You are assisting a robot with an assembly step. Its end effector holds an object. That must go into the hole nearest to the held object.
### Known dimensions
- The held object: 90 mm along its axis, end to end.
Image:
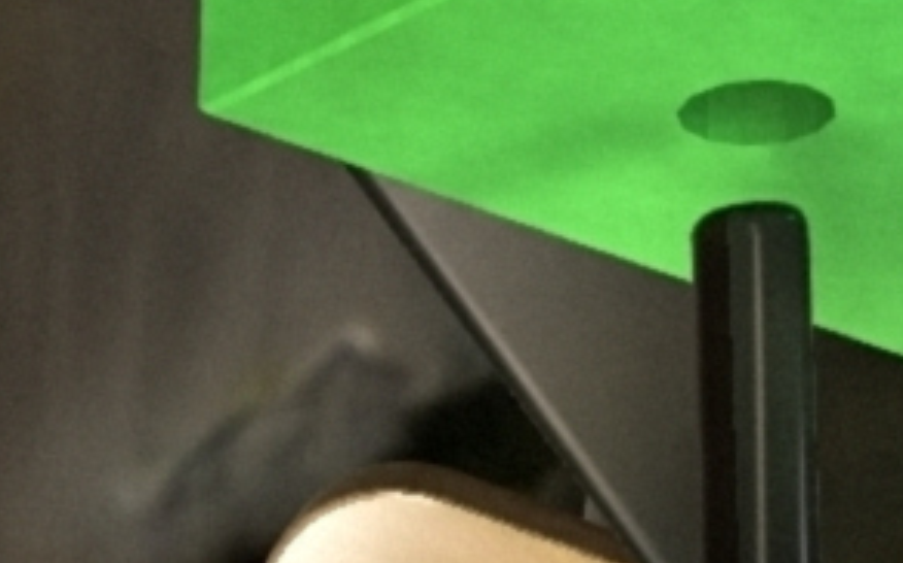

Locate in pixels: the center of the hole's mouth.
[756, 114]
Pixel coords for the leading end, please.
[750, 206]
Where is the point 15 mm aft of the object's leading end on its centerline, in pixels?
[757, 390]
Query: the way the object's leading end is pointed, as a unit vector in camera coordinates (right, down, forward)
[-0.04, -1.00, -0.01]
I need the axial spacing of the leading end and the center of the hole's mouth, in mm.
9
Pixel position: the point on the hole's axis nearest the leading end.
[760, 218]
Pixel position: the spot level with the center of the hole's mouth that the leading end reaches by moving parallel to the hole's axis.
[746, 100]
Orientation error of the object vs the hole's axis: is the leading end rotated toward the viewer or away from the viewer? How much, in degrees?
9° toward
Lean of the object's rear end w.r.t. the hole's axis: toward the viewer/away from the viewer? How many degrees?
9° away
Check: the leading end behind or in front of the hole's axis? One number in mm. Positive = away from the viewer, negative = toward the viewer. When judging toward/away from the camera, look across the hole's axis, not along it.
-3
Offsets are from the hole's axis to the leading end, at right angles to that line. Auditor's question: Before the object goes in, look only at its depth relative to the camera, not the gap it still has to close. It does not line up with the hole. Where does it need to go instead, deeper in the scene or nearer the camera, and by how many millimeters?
Deeper in the scene, 3 mm
